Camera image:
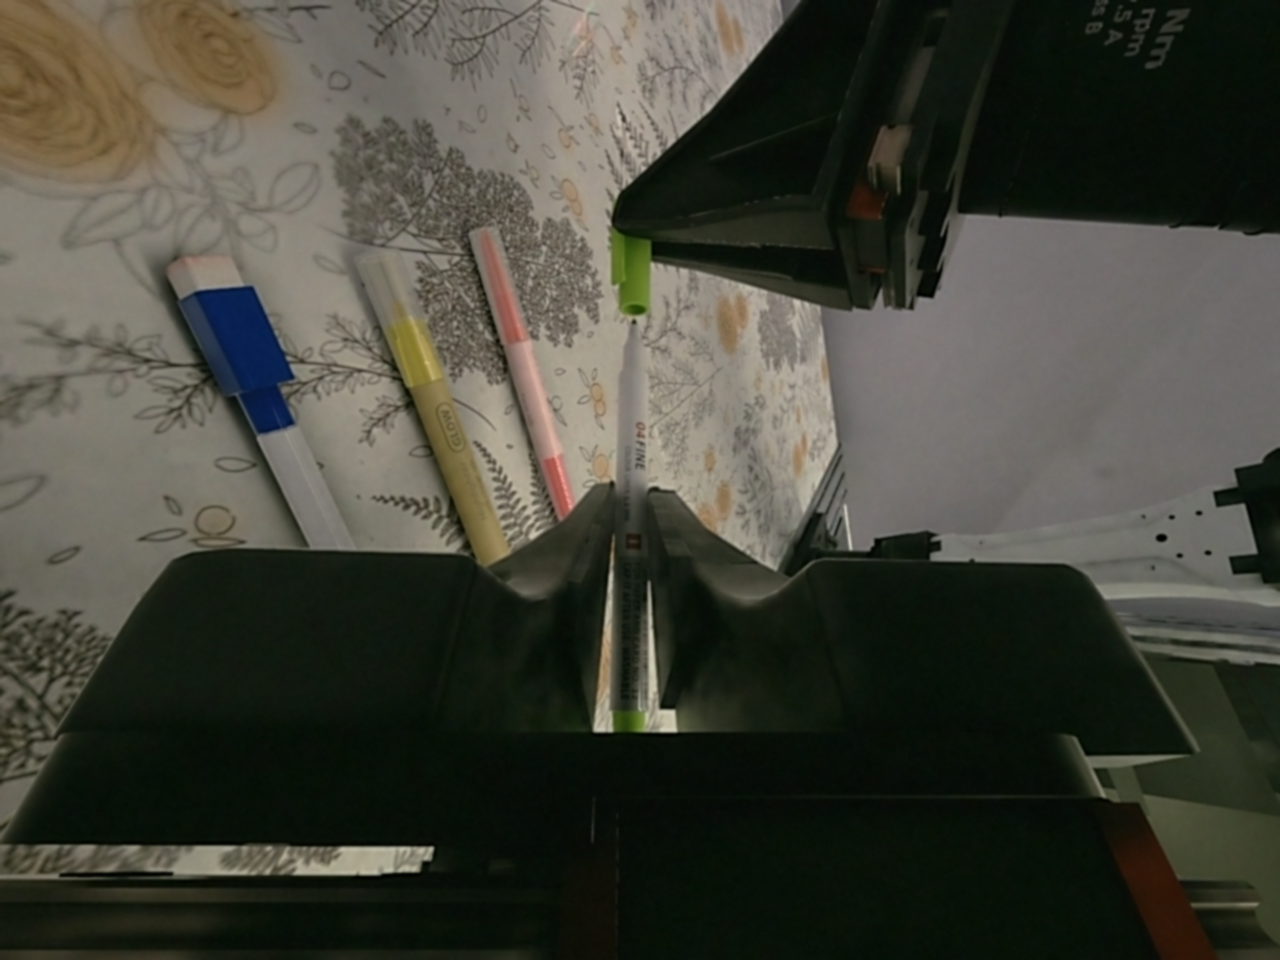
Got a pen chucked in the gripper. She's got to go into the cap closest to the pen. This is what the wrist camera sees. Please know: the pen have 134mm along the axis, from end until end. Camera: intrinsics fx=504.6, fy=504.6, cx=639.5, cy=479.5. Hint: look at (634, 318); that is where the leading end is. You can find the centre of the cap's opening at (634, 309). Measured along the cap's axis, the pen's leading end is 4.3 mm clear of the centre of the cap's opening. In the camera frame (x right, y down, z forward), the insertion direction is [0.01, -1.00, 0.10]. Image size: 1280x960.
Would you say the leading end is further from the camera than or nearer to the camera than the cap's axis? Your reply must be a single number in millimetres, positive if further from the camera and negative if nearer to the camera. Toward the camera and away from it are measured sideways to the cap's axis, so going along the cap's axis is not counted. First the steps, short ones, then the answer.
Leading end at (634, 318), cap at (634, 309)
Gap along the axis ≈ 4.3 mm
Pushed straight in, it lands at (634, 307)
Its miss has a component of 2.2 px nearer to the camera
Scale that way ≈ 1.22 px/mm
Offset = 2.2 / 1.22 = 1.8 mm
Answer: -1.8
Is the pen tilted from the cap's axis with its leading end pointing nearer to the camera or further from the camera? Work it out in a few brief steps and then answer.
If it were straight, the pen would be seen about 67° from end-on
It's seen about 51° from end-on
Its back end leans 67 - 51 = 16° nearer to the camera, so its leading end points further from the camera
Answer: further
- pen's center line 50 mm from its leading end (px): (632, 447)
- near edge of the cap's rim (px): (634, 304)
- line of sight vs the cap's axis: 66 degrees
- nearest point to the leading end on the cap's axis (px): (634, 320)
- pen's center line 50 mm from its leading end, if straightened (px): (633, 459)
